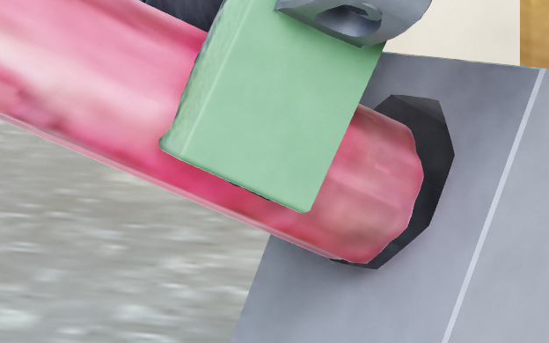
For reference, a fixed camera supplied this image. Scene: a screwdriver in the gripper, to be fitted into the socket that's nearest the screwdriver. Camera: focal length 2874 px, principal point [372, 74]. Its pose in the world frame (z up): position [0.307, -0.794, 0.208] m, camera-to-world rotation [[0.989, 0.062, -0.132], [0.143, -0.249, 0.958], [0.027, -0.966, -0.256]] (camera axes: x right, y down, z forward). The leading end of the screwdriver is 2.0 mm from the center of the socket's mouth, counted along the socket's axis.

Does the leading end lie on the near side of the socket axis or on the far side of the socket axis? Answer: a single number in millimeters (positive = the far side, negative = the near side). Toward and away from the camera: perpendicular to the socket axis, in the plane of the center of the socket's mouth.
-3.2
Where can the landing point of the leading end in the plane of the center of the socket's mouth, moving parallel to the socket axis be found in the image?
[387, 201]
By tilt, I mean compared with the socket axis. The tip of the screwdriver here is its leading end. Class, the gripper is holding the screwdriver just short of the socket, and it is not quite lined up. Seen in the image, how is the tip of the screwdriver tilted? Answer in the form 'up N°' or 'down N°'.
up 2°
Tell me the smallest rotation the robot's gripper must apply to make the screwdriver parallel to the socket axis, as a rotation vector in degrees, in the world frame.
[-1, 2, 1]
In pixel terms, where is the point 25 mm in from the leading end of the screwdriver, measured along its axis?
[256, 143]
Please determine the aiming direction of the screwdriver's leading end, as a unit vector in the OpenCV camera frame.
[0.73, 0.35, 0.59]
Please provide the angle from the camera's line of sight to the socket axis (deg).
52
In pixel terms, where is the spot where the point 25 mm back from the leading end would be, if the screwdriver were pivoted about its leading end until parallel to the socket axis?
[260, 137]
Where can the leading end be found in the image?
[378, 197]
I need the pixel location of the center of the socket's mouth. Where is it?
[384, 180]
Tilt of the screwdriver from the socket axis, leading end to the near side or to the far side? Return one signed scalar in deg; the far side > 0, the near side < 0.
-1
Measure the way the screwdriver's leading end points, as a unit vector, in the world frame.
[0.67, 0.58, -0.47]
